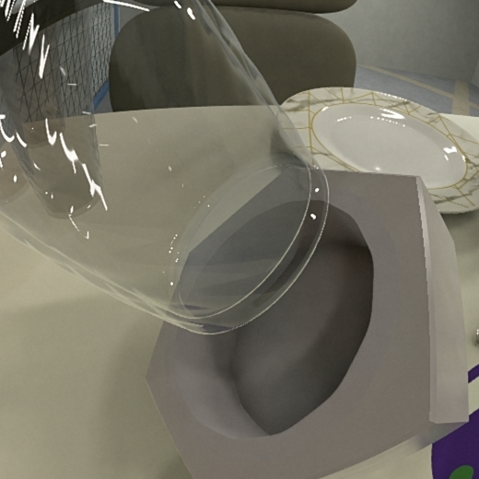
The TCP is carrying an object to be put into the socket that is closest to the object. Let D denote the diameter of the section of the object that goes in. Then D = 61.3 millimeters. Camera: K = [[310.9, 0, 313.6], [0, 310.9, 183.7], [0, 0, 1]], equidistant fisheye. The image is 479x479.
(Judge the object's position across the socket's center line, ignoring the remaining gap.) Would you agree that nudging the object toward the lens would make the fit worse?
No

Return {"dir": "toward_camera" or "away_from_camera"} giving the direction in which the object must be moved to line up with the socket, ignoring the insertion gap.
{"dir": "toward_camera"}

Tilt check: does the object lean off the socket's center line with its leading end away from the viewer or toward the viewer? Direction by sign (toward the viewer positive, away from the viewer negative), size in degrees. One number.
-1

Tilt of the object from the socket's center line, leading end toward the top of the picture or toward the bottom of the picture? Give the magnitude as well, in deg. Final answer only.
1 degree down

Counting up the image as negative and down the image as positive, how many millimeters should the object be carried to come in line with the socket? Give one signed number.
+13.4 mm

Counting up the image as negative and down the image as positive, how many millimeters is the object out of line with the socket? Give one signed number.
-13.4 mm

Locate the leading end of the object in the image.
[239, 236]

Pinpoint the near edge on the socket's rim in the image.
[346, 375]

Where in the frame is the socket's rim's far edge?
[204, 265]

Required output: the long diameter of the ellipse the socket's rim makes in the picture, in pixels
255

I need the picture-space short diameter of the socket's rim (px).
176

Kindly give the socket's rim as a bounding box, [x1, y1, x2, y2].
[174, 200, 373, 438]

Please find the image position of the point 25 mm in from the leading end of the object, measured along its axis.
[171, 176]

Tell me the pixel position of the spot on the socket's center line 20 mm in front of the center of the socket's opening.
[188, 267]

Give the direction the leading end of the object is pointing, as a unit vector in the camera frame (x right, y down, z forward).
[0.54, 0.63, 0.55]

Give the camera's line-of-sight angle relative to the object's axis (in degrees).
59

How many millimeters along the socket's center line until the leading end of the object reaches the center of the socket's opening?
7.3 mm

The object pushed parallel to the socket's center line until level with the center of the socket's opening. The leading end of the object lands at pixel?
[257, 249]

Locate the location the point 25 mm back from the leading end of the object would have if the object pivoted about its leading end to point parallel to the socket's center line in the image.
[169, 177]
